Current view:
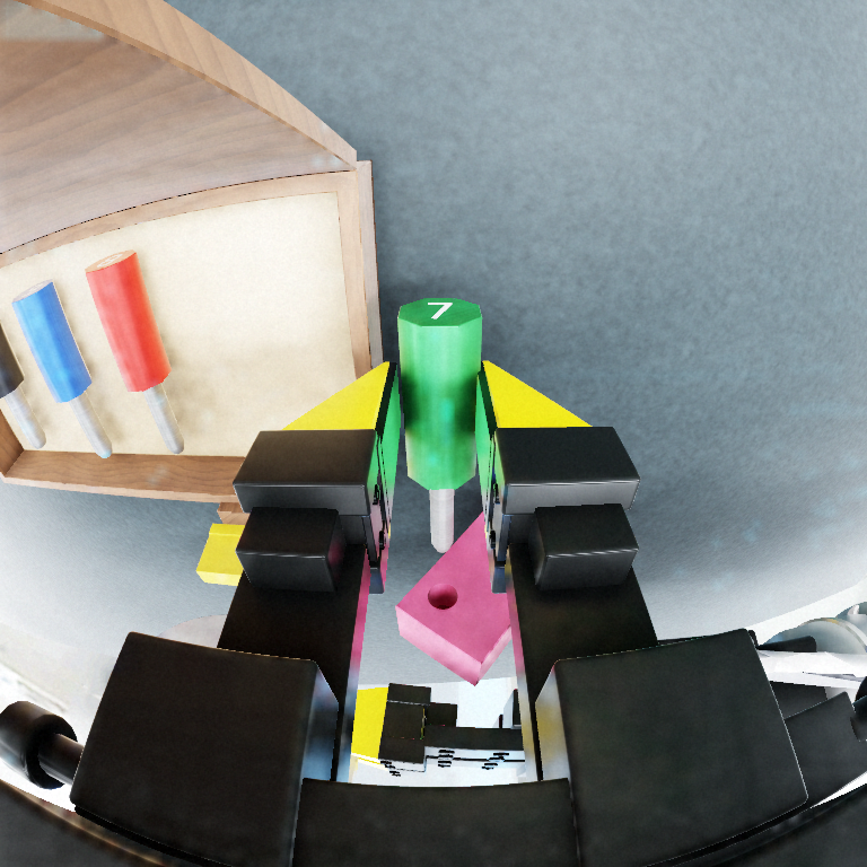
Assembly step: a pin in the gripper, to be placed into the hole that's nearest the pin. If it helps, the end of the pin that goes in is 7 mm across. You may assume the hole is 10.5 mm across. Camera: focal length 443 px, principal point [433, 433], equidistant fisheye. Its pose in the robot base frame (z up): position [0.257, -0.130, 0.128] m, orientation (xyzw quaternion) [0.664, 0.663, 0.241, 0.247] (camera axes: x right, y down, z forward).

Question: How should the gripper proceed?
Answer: Swing the pin's rear end 4° closer to the camera, pivoting on its leading end. Shift the pin 9 mm closer to the camera. Then guide it straight in.
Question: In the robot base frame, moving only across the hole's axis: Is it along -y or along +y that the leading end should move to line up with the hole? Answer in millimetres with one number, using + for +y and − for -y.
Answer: 0
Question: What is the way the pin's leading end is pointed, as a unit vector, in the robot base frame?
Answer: [1.00, 0.02, 0.07]
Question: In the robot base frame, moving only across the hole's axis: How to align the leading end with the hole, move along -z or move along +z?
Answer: +z
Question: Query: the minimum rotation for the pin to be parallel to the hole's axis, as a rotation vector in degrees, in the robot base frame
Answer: [0, 4, -1]
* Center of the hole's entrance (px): [442, 596]
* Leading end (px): [442, 548]
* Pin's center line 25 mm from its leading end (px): [441, 493]
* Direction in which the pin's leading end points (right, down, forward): [0.02, 0.81, 0.59]
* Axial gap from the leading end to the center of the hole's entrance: 17 mm
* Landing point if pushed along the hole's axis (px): [441, 574]
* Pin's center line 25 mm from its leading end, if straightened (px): [443, 498]
